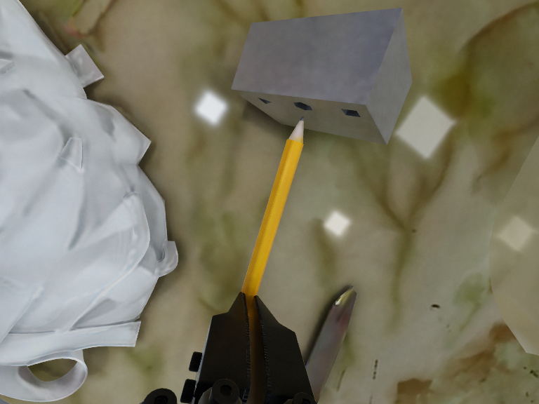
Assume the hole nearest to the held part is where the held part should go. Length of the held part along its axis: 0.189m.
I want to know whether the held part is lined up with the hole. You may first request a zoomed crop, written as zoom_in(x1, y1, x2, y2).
zoom_in(240, 80, 350, 190)
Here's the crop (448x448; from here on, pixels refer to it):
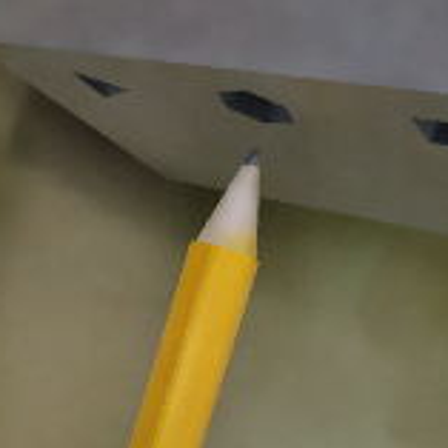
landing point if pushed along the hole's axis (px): (270, 110)
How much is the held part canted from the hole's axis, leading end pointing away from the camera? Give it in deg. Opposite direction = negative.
-1
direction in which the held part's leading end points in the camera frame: [0.29, -0.95, -0.14]
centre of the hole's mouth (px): (255, 107)
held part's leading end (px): (256, 149)
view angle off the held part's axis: 77°
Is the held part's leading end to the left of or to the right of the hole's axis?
right
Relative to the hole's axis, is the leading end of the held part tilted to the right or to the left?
left
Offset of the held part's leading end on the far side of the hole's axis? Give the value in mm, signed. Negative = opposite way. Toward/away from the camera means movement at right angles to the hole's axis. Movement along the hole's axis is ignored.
-0.8
